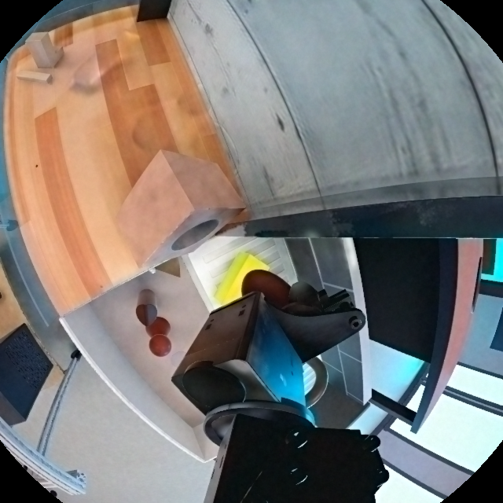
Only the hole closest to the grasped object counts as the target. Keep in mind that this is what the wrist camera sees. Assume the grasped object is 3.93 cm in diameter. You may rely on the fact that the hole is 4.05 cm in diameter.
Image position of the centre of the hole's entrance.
[195, 235]

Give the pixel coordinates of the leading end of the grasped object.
[248, 272]

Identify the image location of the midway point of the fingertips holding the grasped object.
[273, 303]

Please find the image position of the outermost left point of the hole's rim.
[172, 250]

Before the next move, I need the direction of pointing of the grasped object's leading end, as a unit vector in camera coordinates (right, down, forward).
[-0.58, -0.81, -0.11]

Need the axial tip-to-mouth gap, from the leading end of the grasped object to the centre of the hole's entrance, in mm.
43.5 mm

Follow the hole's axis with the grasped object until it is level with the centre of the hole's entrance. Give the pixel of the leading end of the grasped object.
[216, 222]

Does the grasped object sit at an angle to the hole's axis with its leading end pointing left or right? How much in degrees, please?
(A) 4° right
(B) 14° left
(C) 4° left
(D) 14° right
C

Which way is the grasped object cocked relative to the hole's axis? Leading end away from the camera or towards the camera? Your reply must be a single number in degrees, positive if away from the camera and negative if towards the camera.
-10

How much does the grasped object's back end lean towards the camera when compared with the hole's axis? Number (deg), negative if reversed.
-10

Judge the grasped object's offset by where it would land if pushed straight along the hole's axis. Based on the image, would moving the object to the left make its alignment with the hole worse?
No

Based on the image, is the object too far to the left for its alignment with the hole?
No
